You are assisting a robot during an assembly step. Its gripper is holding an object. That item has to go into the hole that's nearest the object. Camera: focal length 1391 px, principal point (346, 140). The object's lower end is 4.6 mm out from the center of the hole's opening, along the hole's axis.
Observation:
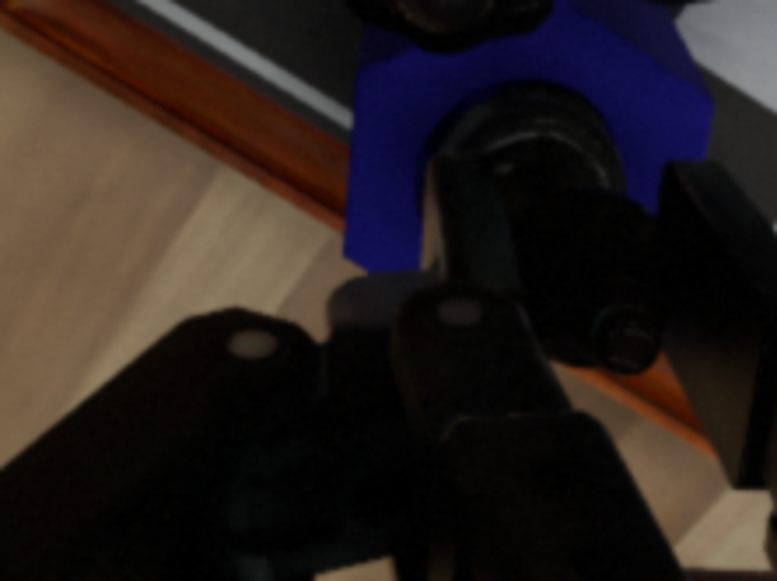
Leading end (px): (528, 188)
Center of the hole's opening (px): (522, 183)
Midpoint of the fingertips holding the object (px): (570, 229)
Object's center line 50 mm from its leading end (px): (593, 290)
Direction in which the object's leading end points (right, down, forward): [-0.02, -0.19, 0.98]
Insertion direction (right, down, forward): [0.08, -0.36, 0.93]
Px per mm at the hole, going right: 6.7
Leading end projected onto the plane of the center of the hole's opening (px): (527, 176)
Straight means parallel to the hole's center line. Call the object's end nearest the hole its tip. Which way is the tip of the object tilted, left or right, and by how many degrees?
Left, 7 degrees
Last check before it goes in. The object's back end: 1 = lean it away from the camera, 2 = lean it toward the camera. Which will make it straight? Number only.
1
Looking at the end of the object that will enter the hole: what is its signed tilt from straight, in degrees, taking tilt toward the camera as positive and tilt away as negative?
-9°
